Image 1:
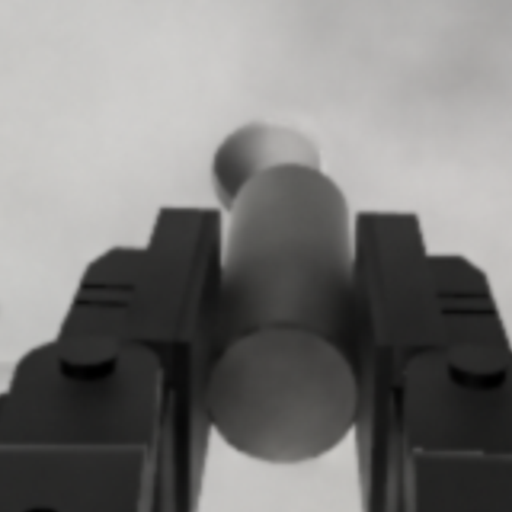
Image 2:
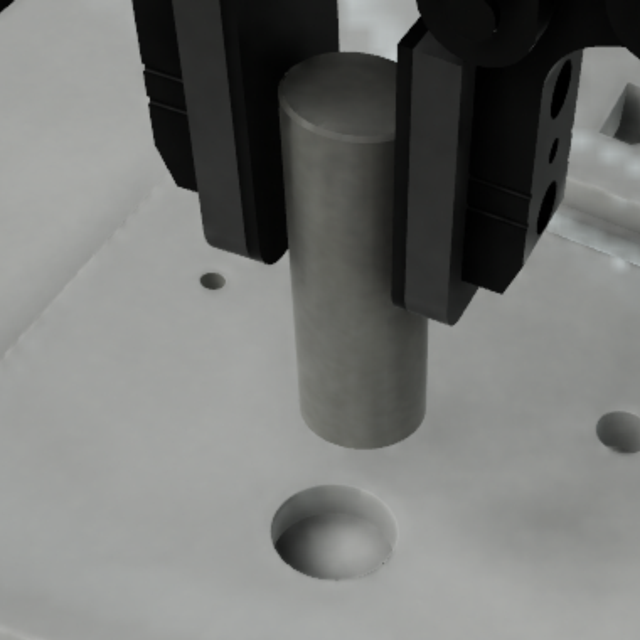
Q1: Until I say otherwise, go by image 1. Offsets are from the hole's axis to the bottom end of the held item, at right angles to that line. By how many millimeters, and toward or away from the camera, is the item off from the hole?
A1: 2.6 mm toward the camera.

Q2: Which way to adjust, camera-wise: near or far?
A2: Far.

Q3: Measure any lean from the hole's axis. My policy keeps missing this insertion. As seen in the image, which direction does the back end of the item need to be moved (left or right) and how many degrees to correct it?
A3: Right, 3 degrees

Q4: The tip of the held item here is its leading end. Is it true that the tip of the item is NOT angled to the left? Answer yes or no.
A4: yes

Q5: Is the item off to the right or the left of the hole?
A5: It's off to the right.
